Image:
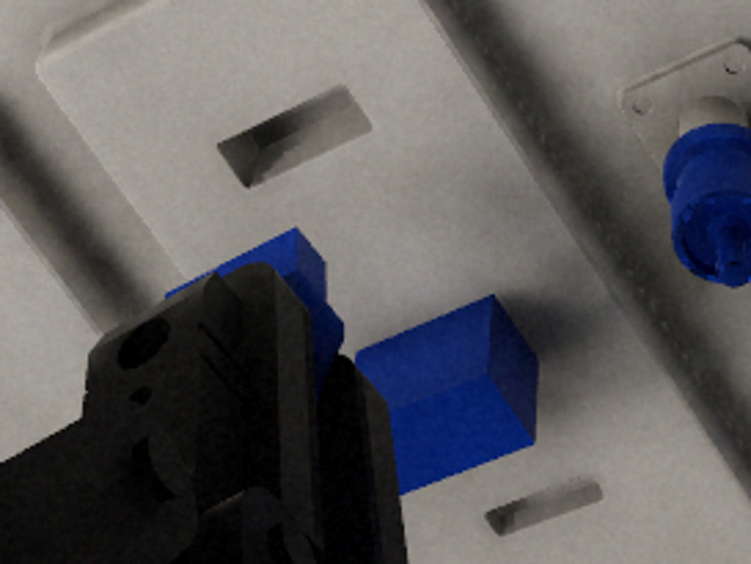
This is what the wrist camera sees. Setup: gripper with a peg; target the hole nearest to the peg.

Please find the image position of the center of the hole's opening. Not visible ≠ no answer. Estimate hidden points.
(294, 138)
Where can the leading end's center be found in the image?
(244, 278)
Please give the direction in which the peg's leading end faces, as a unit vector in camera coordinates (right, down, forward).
[0.03, -0.46, 0.89]
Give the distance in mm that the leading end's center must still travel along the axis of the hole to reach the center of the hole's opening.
24.5 mm
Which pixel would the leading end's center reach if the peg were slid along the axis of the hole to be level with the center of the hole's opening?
(278, 166)
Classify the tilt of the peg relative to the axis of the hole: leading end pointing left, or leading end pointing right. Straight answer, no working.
left
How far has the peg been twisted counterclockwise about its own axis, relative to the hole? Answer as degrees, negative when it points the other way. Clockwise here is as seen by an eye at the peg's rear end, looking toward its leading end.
0.1
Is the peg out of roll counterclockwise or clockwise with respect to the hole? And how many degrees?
counterclockwise, 0.1 deg
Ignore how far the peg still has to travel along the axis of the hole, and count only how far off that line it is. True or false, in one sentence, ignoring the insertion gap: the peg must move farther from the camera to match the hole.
False, it must not move farther from the camera.
